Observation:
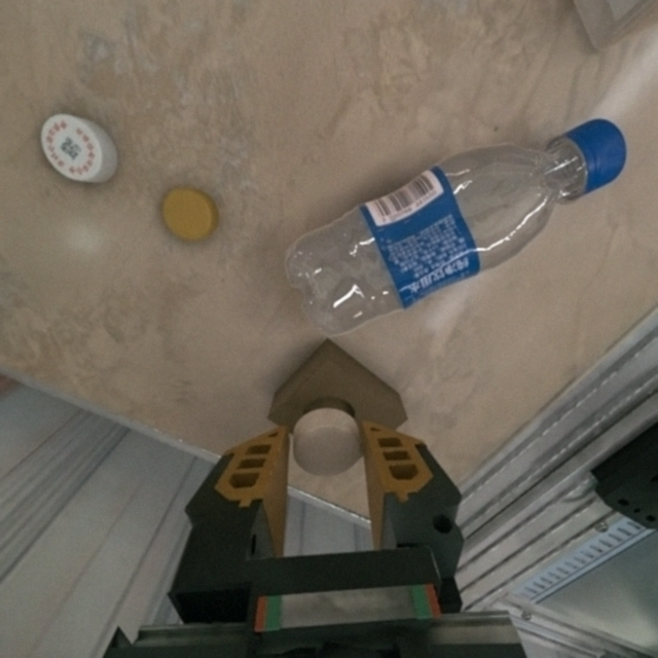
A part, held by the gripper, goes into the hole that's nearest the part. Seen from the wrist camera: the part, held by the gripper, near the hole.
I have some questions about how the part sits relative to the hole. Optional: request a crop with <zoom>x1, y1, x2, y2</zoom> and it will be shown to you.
<zoom>210, 320, 380, 490</zoom>
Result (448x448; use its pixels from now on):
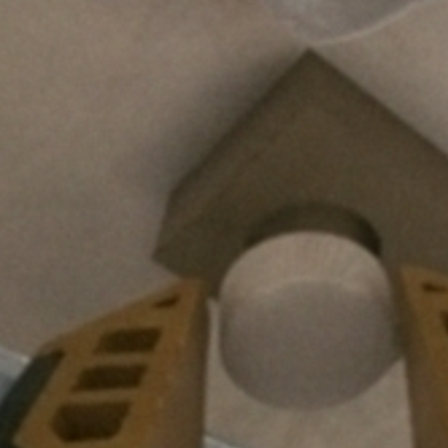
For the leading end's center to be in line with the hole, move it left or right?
Right
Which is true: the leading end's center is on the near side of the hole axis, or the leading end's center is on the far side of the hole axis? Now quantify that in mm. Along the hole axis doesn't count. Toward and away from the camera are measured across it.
Near side, 15.9 mm
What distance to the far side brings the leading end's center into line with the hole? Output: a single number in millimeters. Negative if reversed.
15.9
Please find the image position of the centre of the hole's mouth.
(312, 259)
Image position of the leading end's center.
(305, 300)
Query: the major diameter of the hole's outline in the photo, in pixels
143 px
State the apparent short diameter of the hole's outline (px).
113 px
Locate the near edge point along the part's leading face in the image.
(305, 231)
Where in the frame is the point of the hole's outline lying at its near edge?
(313, 200)
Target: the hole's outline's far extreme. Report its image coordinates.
(311, 315)
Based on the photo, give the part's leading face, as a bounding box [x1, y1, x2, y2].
[220, 232, 389, 362]
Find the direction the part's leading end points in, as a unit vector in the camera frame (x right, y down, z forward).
[-0.06, -0.41, 0.91]
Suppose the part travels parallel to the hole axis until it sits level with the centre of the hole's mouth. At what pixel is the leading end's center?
(306, 208)
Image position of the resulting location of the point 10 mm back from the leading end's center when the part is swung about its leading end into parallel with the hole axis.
(304, 336)
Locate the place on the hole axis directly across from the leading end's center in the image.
(312, 356)
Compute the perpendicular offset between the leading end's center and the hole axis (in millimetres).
16.0 mm
